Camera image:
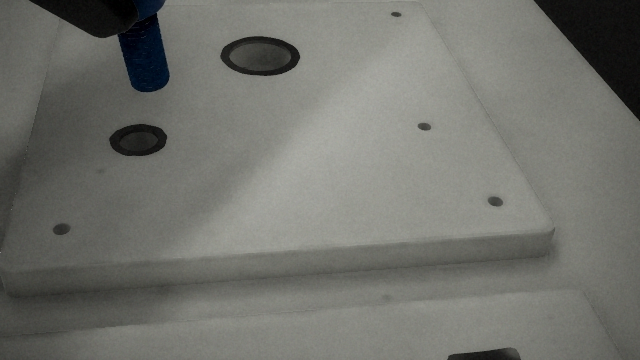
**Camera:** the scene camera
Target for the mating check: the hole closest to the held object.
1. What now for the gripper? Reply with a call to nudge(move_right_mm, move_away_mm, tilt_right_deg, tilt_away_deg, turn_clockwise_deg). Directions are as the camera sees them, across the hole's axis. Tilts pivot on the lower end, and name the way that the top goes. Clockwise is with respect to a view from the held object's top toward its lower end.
nudge(-4.0, 4.6, 5, 12, 0)
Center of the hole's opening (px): (138, 139)
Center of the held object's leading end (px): (150, 80)
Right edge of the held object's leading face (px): (170, 77)
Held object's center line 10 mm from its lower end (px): (142, 43)
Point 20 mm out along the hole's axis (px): (129, 63)
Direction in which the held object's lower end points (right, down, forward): [-0.01, 0.63, 0.78]
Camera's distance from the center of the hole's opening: 17.3 cm
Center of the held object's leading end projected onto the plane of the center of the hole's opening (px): (157, 149)
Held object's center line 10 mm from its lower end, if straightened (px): (146, 37)
